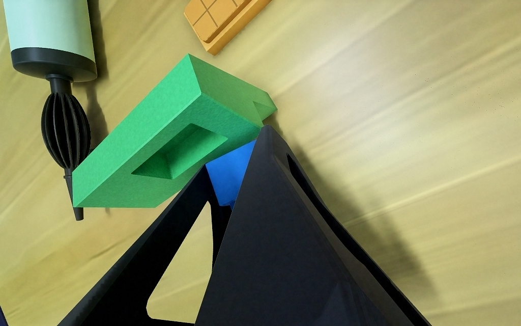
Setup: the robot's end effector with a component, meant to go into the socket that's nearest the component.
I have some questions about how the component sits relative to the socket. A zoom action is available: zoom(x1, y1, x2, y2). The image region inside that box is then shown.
zoom(120, 10, 430, 320)
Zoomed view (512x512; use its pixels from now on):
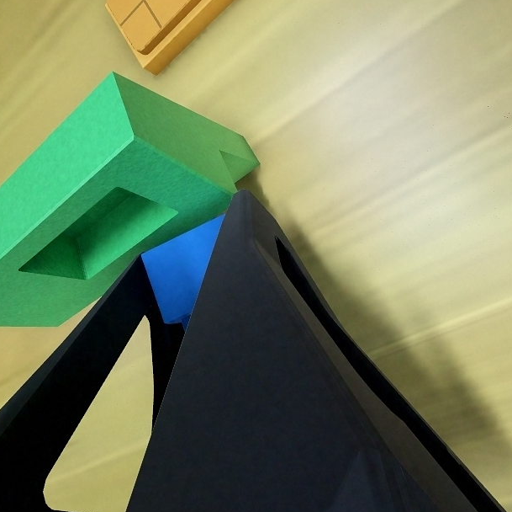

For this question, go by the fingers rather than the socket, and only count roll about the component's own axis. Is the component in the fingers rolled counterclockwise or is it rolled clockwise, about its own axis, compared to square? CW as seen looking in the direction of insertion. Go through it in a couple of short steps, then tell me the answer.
Across its leading end, its midline runs from (153, 259) to (255, 210)
Square in the fingers, that would run from (160, 260) to (250, 206)
So it's rolled about 15° clockwise
=> clockwise

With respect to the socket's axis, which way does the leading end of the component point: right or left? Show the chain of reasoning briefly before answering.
Leading end at (202, 235)
10 mm back along its center line: (216, 268)
If it were straight, that would be at (215, 267)
The difference has a component of 1.2 px right
At about 3.75 px/mm, that's 1.2 / 3.75 = 0.3 mm
Its rear end leans asin(0.3 / 10) = 2° that way, so its leading end points left
=> left

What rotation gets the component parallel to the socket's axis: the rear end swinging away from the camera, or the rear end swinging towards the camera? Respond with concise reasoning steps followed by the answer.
If it were straight, the component would be seen about 63° from end-on
It's seen about 71° from end-on
Its rear end leans 71 - 63 = 8° away from the camera, so its leading end points towards the camera
=> towards

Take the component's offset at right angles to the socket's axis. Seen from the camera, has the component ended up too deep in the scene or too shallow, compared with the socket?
Too deep

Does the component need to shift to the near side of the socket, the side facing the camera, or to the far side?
near

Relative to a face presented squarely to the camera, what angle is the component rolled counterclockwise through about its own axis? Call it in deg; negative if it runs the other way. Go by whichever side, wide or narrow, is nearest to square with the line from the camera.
12

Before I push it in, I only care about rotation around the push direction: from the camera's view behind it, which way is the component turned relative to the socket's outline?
Clockwise

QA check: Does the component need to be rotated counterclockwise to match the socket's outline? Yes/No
Yes

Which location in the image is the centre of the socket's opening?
(99, 240)

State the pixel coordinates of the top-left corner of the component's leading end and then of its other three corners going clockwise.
(139, 254), (249, 201), (260, 217), (164, 263)

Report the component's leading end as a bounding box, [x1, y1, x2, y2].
[139, 201, 260, 263]

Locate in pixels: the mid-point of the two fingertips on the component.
(203, 237)

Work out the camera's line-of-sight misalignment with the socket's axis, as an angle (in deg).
59°

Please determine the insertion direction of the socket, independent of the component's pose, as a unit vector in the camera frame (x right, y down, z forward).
[-0.35, -0.85, 0.39]

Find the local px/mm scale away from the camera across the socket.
2.2

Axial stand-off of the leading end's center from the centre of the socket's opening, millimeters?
3.0 mm

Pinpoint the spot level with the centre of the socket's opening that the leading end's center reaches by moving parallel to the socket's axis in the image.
(199, 226)
